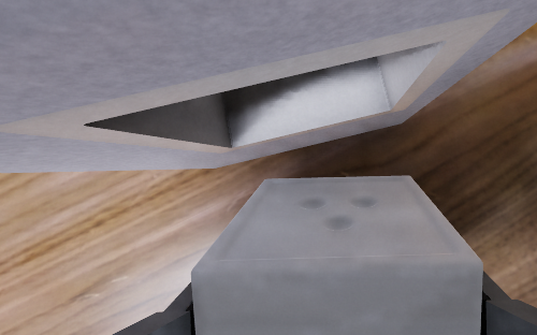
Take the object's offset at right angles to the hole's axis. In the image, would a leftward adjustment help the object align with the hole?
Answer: Yes

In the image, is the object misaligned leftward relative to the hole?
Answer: No

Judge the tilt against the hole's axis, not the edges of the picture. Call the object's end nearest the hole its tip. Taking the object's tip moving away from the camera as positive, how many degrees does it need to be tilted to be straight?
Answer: 17°

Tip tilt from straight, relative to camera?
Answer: 17° toward the camera.

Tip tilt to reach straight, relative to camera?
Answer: 17° away from the camera.

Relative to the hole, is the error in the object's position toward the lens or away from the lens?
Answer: Away from the lens

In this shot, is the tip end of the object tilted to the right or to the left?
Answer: It's tilted to the right.

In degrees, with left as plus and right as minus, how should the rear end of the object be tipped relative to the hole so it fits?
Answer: -11°
